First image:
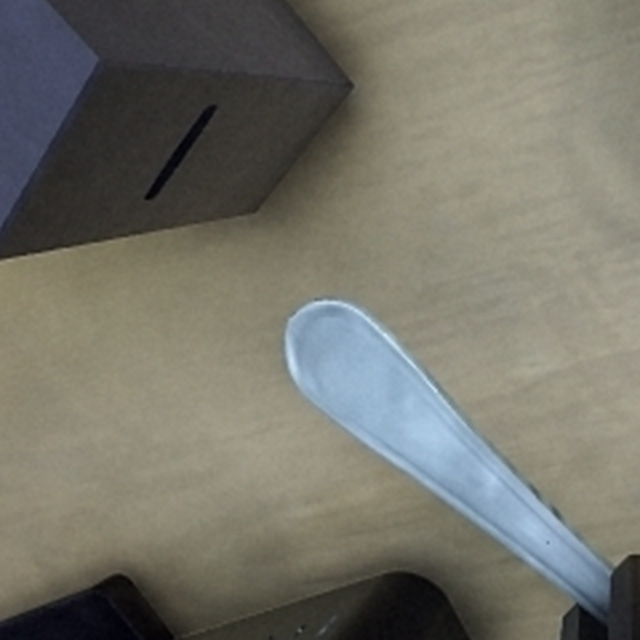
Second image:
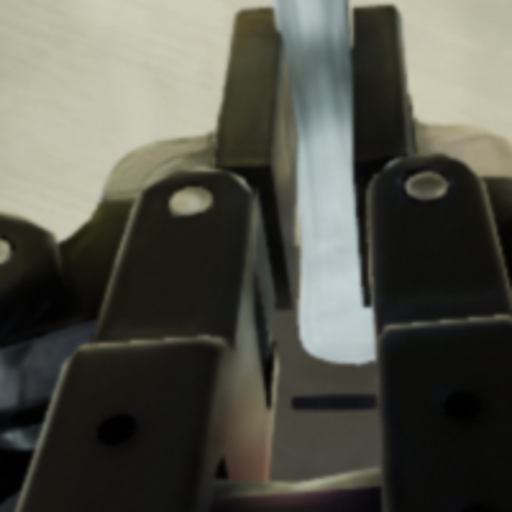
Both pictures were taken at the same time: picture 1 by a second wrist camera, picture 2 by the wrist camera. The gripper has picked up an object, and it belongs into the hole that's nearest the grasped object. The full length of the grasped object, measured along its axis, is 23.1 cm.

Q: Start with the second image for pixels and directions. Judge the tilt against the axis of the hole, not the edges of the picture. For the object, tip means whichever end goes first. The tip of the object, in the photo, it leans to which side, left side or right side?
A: right
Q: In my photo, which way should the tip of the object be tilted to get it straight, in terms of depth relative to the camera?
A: Toward the camera
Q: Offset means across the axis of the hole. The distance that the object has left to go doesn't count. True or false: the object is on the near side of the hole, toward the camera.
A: True
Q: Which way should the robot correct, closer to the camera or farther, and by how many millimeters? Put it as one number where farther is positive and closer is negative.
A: +7.5 mm
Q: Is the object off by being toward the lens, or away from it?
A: Toward the lens, 7.5 mm.
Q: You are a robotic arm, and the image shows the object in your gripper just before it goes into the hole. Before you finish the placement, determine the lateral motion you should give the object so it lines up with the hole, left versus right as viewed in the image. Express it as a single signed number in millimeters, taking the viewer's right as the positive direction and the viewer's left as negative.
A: -2.5 mm
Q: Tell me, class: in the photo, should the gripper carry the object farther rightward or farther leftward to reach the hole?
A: It should carry it farther leftward.
